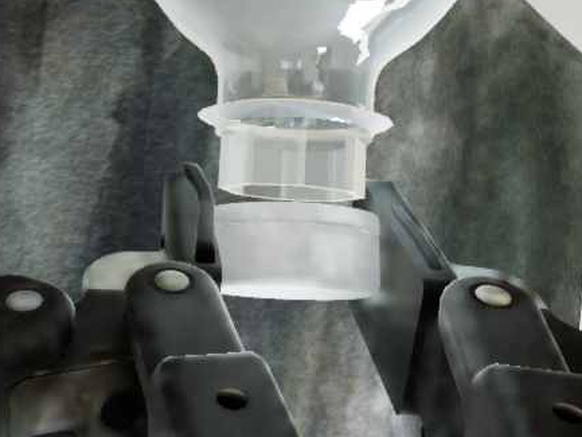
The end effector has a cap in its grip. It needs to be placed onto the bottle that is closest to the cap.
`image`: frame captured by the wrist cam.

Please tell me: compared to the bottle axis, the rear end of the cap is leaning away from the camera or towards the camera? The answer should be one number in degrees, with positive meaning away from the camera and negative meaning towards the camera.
-3
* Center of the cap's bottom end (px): (288, 216)
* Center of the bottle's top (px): (291, 193)
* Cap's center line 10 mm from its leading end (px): (287, 279)
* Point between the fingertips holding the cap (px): (273, 227)
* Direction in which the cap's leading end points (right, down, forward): [0.05, -0.96, 0.29]
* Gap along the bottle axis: 3.5 mm
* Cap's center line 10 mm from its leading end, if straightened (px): (285, 279)
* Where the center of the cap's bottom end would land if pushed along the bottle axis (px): (289, 194)
